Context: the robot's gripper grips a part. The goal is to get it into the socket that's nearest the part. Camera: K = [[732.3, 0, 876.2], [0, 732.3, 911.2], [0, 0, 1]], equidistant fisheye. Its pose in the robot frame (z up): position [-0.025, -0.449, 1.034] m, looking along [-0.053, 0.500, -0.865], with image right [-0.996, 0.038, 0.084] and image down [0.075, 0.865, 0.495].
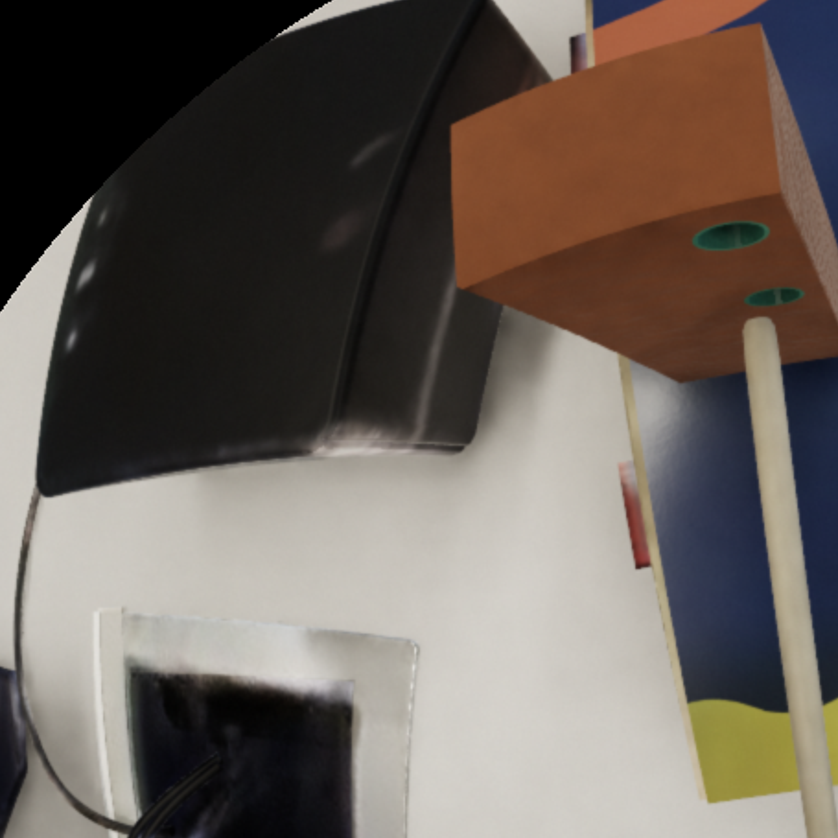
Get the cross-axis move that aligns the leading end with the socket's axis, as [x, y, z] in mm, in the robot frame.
[-2.5, -0.2, -2.6]

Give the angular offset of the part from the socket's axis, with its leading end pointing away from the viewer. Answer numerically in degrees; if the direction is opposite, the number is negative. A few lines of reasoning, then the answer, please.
Leading end at (758, 320)
50 mm back along its center line: (798, 658)
If it were straight, that would be at (802, 657)
The difference has a component of 1.1 px toward the viewer
At about 1.16 px/mm, that's 1.1 / 1.16 = 0.9 mm
Its rear end leans asin(0.9 / 50) = 1° that way, so its leading end points away from the viewer
Final answer: 1

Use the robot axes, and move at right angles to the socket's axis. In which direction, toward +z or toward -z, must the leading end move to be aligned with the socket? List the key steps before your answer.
Move to the right ≈ 2.6 mm, along [-1.00, -0.07, -0.02]
Move away from the viewer ≈ 2.5 mm, along [0.02, 0.00, -1.00]
z: 2.6 × -0.02 + 2.5 × -1.0 = -2.6 mm
Final answer: -z

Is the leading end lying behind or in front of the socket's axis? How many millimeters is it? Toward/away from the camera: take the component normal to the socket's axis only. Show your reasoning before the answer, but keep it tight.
Leading end at (758, 320), socket at (774, 297)
Gap along the axis ≈ 4.2 mm
Pushed straight in, it lands at (754, 294)
Its miss has a component of 5.3 px toward the viewer
Scale that way ≈ 2.09 px/mm
Offset = 5.3 / 2.09 = 2.5 mm
Final answer: 2.5 mm in front

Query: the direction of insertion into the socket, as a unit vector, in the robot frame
[0.07, -1.00, 0.00]

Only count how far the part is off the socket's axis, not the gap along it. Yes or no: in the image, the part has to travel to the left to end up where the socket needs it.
No

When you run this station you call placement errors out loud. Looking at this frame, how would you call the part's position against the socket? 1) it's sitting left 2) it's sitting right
1
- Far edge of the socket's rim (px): (774, 304)
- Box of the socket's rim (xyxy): [747, 288, 800, 305]
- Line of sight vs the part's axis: 72°
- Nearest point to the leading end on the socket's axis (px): (777, 323)
